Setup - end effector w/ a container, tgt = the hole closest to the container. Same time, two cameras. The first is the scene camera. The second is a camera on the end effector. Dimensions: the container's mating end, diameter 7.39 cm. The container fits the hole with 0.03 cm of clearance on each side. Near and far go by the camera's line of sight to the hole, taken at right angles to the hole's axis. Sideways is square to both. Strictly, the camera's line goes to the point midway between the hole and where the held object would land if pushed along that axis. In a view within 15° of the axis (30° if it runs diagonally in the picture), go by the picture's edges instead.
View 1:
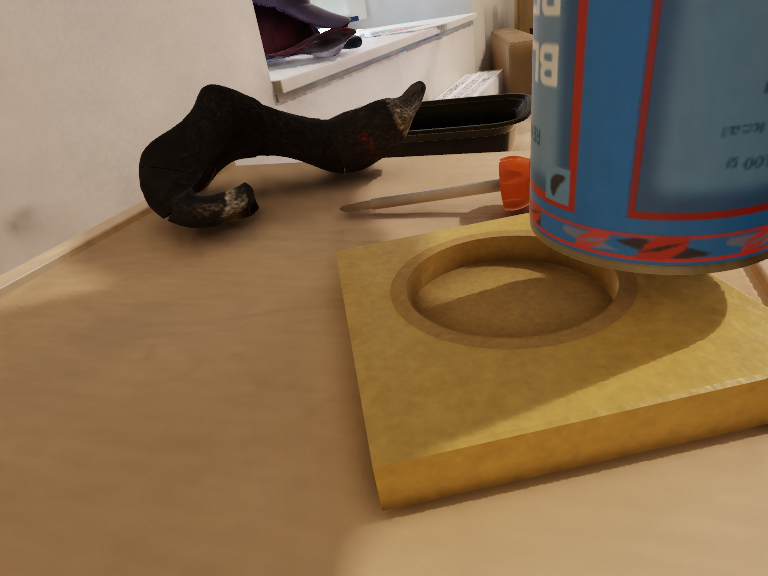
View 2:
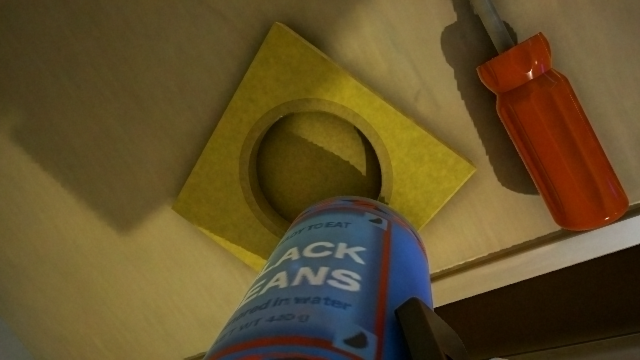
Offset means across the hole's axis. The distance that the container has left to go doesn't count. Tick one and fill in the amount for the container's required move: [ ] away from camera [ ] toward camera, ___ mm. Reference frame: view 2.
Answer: Toward camera, 24 mm
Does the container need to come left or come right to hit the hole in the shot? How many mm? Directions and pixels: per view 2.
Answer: Left, 38 mm
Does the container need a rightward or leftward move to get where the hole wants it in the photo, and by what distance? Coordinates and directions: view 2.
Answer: Leftward, 38 mm
